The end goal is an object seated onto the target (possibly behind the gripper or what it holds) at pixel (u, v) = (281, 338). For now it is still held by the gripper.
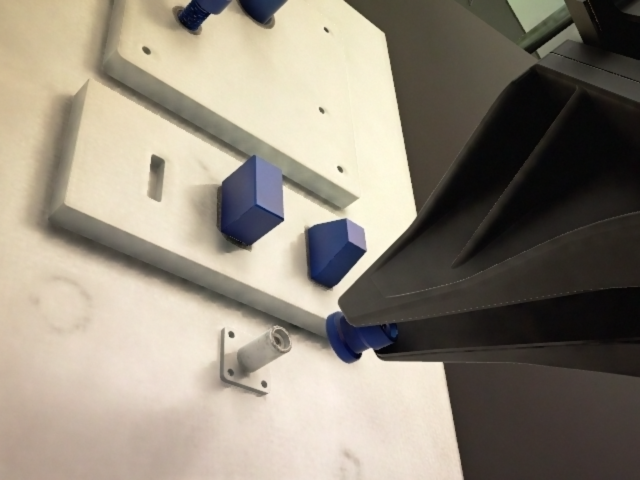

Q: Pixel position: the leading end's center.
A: x=338, y=339
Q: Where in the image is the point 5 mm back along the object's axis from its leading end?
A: x=354, y=332
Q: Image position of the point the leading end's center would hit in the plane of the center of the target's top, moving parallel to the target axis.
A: x=297, y=363
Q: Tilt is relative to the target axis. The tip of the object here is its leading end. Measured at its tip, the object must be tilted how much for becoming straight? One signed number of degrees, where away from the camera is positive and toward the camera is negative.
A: +15°
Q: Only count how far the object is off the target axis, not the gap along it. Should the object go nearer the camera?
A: Yes
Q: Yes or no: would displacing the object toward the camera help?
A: Yes
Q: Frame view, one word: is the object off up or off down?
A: down
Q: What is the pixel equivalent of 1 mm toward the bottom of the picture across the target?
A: 3.6
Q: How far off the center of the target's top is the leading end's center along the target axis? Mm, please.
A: 16.7 mm
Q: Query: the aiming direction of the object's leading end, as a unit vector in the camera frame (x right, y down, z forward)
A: [-0.84, 0.43, 0.34]
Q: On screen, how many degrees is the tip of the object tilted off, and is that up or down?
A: 5°, up
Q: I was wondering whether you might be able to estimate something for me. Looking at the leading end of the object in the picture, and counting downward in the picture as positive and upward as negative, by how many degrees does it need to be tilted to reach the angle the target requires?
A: +5°
